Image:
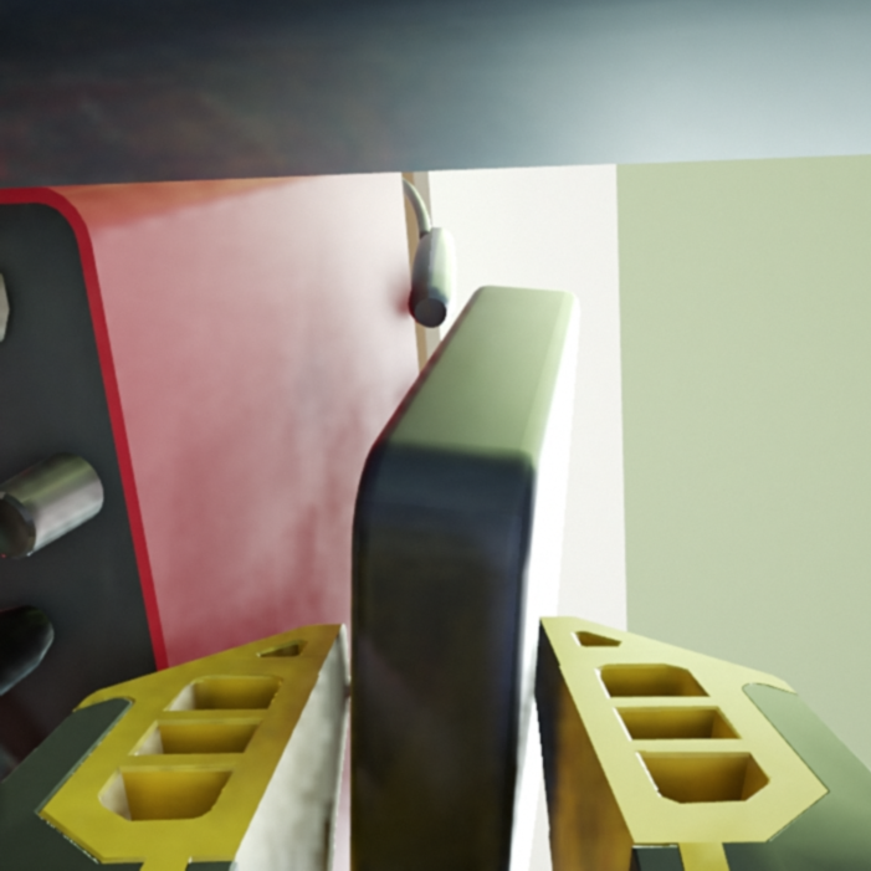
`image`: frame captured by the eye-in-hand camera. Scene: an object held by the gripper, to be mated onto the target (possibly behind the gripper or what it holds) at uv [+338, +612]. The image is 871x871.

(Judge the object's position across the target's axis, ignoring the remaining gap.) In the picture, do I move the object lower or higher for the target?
Move it higher in the picture.
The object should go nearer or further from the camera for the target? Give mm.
Further, 5.7 mm.
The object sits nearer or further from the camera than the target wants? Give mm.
Nearer, 5.7 mm.
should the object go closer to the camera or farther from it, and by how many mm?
farther from the camera, 5.7 mm
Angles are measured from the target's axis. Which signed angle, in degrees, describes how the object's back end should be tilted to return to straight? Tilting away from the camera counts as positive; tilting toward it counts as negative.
-12°
